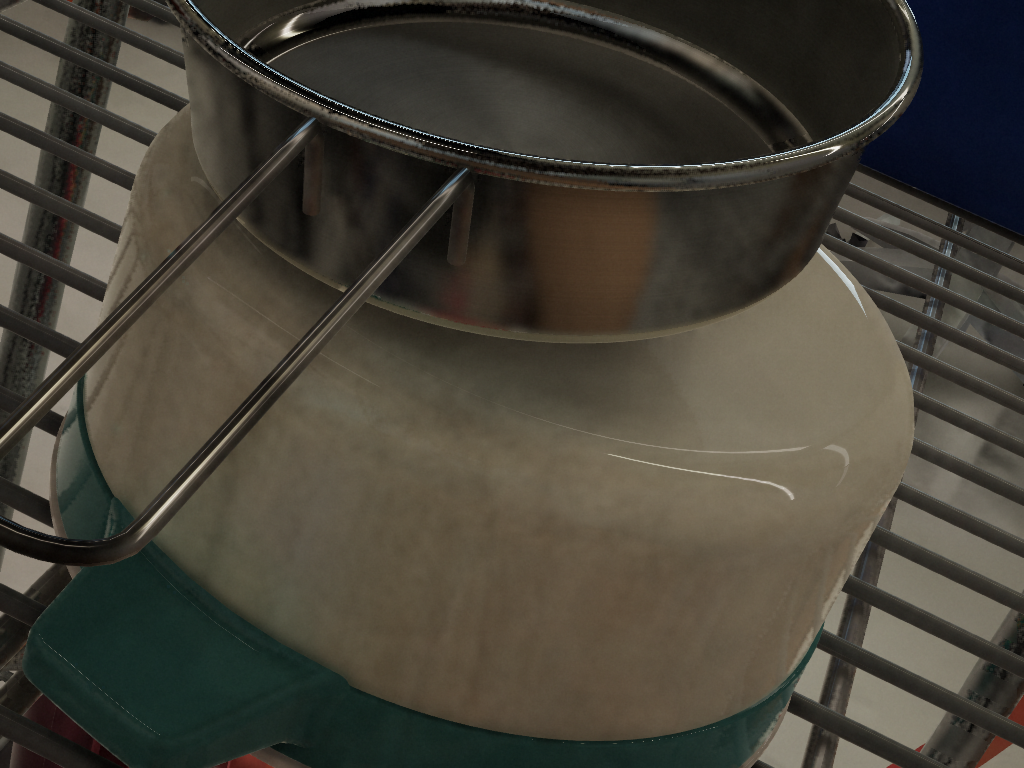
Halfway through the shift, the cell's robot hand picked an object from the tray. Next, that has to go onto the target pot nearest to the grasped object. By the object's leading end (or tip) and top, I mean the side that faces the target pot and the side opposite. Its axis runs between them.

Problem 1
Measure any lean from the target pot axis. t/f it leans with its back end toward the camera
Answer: true

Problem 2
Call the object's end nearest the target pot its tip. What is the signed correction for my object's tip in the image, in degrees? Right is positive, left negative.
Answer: -9°

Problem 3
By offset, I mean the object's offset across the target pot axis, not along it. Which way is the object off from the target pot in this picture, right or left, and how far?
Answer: Left, 9.9 mm

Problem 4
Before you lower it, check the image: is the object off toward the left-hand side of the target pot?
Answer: Yes

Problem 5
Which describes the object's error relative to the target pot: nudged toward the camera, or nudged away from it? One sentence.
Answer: It's nudged toward the camera.

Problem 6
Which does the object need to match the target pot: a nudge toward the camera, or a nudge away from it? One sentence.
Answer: It needs a nudge away from the camera.

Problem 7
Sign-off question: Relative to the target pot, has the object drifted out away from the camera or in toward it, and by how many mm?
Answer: In toward the camera, 9.7 mm
